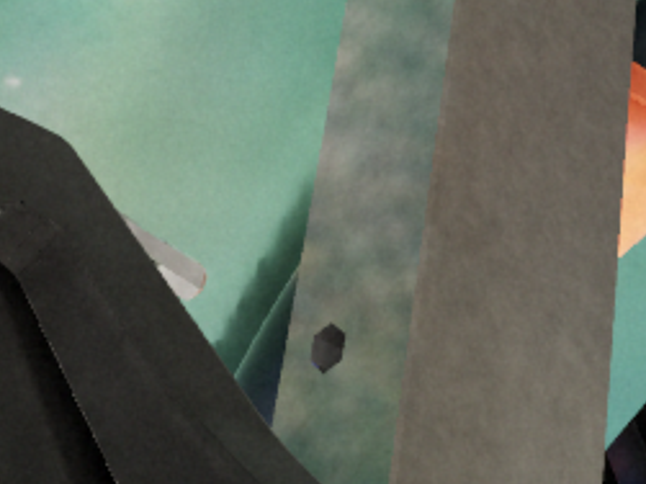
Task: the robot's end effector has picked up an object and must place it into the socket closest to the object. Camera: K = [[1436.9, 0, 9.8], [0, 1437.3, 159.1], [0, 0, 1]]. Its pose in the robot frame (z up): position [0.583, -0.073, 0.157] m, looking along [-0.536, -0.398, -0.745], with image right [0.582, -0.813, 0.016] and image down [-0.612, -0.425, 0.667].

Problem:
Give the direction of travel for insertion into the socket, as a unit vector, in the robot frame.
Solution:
[0.00, -1.00, 0.00]
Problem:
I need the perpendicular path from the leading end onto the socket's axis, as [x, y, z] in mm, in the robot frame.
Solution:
[1.6, 0.0, 1.8]
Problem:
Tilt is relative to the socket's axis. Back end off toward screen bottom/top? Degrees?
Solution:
Toward screen top, 4°
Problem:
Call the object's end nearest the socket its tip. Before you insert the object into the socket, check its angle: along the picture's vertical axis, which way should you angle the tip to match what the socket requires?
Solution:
Up
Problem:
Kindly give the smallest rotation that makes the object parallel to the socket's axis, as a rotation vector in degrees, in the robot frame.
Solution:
[8, 0, -1]
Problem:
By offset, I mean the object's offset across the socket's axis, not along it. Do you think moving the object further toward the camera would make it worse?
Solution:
No
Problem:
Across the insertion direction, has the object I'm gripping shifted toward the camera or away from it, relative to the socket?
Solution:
It has shifted away from the camera.
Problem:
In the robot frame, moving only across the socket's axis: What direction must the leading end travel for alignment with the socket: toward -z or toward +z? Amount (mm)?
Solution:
1.8 mm +z
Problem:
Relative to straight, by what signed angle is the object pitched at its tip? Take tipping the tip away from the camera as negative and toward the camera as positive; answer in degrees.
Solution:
+7°
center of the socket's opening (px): [327, 347]
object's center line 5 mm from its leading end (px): [154, 257]
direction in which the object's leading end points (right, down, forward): [0.81, 0.51, 0.28]
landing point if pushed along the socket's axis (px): [311, 342]
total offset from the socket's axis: 2.4 mm
